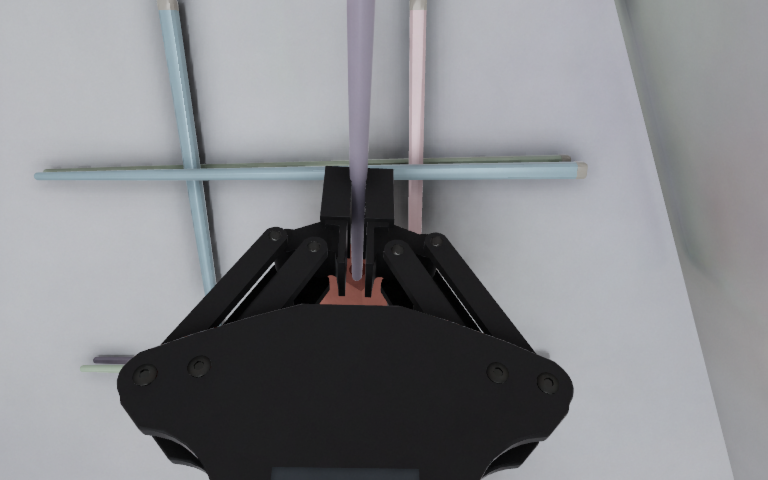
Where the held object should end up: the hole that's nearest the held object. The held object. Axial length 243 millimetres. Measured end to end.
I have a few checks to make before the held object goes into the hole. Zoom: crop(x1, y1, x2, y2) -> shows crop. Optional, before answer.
crop(290, 220, 390, 320)
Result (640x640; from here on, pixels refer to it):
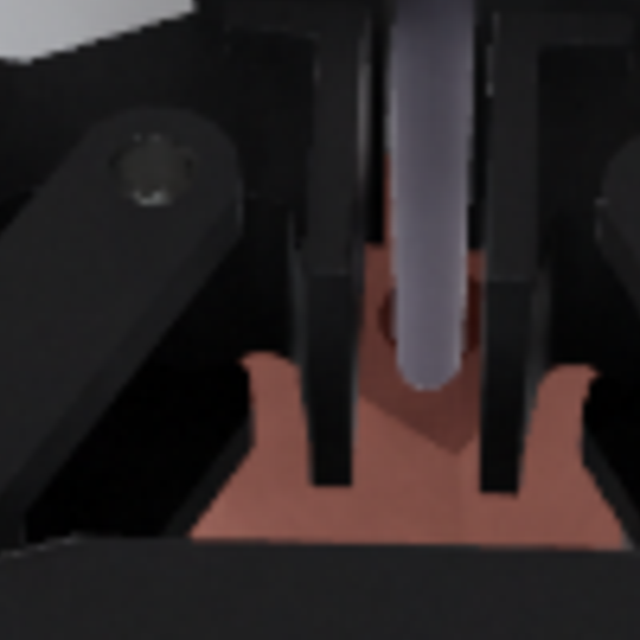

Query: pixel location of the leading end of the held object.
(428, 372)

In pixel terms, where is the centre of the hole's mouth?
(436, 315)

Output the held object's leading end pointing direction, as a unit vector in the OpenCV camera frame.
[-0.05, 0.63, 0.78]

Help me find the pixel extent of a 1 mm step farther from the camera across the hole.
14.1

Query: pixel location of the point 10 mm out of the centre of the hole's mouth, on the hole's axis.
(427, 209)

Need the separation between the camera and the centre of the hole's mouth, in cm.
18.3 cm

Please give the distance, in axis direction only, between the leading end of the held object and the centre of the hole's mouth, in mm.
2

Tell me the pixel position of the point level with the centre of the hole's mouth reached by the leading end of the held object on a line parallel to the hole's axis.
(430, 393)

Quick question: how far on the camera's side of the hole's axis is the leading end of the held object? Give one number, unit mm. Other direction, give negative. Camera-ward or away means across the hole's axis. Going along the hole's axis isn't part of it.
5

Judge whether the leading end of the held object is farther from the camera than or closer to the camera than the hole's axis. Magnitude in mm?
5 mm closer

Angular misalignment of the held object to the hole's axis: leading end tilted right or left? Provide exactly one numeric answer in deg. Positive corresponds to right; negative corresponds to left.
-4

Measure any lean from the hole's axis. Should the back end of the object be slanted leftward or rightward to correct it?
It should be slanted leftward.
